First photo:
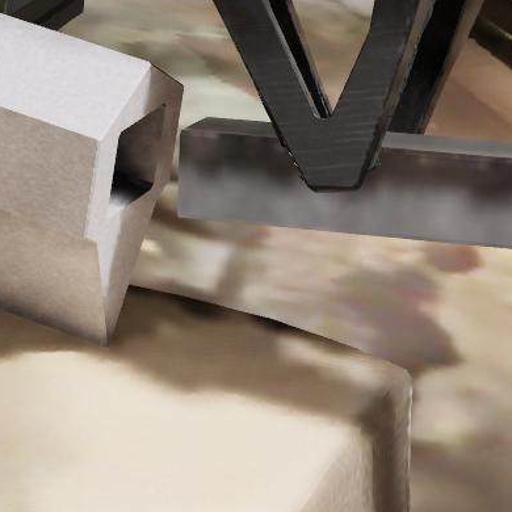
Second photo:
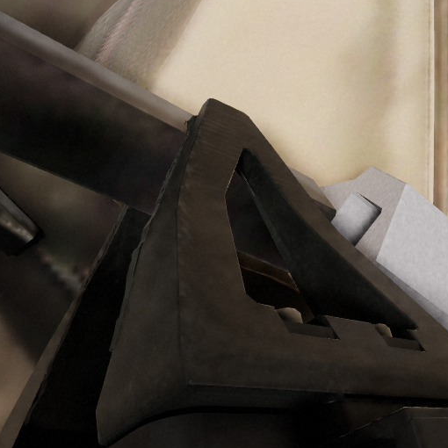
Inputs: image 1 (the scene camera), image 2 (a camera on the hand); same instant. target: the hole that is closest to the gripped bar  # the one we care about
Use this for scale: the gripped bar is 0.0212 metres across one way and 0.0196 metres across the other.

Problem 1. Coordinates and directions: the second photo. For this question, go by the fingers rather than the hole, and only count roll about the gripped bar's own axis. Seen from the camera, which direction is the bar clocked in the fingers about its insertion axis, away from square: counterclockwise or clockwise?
counterclockwise
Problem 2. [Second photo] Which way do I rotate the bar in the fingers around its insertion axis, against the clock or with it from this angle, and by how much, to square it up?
With the clock, 23°
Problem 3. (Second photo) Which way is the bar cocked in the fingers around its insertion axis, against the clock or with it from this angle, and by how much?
Against the clock, 23°
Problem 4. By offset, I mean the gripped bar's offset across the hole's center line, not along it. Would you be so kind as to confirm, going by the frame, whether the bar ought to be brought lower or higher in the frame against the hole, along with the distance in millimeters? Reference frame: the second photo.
Higher, 5.2 mm
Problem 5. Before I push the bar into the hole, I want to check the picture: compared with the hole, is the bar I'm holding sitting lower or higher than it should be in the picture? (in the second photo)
lower
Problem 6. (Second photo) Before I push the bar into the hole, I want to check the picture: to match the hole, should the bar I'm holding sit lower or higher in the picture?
higher
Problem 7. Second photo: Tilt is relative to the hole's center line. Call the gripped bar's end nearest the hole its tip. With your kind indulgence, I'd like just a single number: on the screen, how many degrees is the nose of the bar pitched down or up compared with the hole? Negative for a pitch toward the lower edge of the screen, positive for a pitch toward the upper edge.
+9°
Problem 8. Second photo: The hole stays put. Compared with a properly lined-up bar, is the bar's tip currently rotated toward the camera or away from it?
The tip is rotated 10° away from the camera.
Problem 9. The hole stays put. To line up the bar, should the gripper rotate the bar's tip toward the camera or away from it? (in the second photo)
Rotate the tip 10° toward the camera.
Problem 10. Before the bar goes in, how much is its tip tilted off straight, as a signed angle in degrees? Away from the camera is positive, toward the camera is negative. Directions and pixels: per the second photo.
+10°
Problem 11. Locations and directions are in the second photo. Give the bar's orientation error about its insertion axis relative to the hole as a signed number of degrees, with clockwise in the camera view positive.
10°
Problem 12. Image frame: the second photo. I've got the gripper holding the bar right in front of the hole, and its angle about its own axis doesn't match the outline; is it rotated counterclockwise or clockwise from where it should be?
It's rotated 10° clockwise from where it should be.
